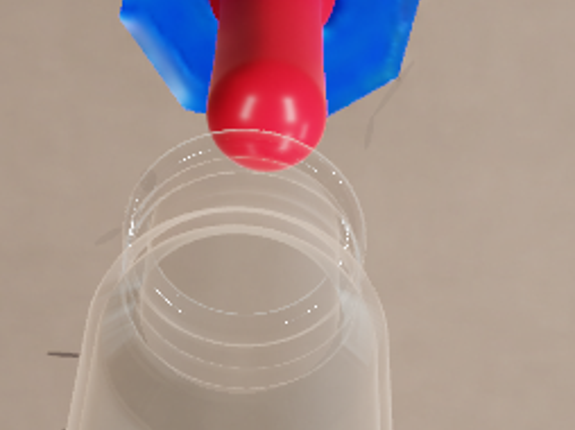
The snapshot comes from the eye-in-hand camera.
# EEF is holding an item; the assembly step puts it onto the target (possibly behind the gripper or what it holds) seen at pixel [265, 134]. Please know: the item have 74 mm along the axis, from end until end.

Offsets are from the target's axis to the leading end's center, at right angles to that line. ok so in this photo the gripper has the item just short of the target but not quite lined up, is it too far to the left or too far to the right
too far to the left
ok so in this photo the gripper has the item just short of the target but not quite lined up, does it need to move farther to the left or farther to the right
farther to the right
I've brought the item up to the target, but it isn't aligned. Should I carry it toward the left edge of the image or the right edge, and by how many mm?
The right edge, 1.6 mm
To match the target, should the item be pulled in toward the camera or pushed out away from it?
Pulled in
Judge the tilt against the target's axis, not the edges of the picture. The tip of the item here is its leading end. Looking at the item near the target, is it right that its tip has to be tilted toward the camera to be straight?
No
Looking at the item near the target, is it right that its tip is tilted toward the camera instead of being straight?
Yes
